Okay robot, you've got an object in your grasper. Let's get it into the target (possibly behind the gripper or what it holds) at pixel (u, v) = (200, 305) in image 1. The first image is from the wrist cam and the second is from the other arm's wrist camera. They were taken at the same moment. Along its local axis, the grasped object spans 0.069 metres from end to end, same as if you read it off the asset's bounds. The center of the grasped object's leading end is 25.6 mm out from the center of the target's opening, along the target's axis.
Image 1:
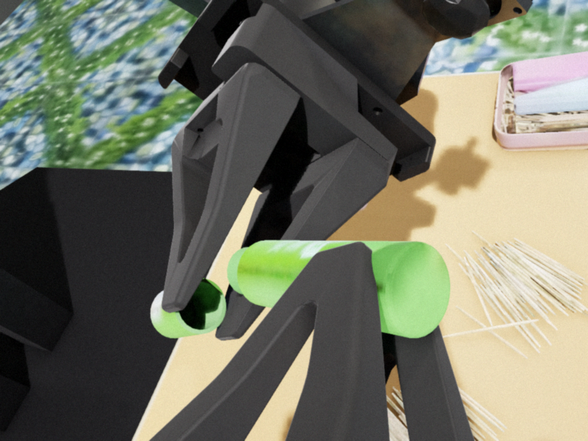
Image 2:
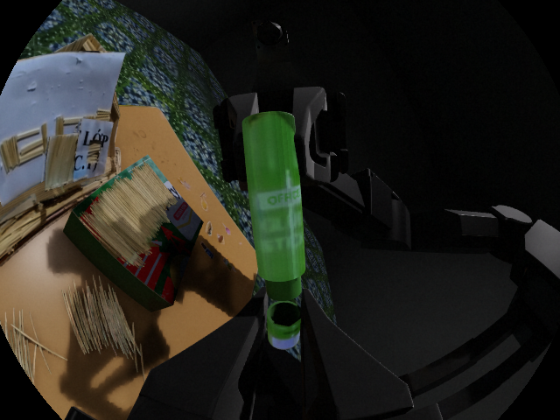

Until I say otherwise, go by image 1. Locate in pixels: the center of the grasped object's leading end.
(248, 270)
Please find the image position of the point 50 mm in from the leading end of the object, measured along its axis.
(358, 282)
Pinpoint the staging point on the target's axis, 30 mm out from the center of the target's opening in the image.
(243, 293)
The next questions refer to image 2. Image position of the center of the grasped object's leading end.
(284, 291)
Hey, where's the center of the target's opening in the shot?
(284, 313)
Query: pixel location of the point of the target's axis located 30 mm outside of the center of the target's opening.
(286, 270)
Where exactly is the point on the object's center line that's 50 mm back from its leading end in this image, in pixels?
(272, 168)
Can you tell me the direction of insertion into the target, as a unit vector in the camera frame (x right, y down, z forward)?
[-0.01, 0.93, 0.38]
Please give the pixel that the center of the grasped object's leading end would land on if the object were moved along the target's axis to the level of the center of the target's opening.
(282, 326)
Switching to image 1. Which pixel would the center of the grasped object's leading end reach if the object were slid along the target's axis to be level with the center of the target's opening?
(212, 283)
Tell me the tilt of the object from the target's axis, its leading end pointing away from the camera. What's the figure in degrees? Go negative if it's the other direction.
3
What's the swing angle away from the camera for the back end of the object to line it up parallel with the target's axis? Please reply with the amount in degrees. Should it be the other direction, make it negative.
3
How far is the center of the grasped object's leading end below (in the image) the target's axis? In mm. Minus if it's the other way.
-6.1
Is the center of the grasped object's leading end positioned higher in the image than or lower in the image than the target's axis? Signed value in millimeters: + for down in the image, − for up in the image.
-6.1
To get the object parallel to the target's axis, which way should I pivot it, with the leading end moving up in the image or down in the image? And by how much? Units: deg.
Down, 12°
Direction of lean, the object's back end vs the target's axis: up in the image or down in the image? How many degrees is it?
Down, 12°
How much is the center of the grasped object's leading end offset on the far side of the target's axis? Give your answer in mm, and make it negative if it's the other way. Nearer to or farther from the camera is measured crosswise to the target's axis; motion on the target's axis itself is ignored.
6.5
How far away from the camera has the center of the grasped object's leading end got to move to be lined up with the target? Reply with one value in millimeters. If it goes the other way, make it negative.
-6.5
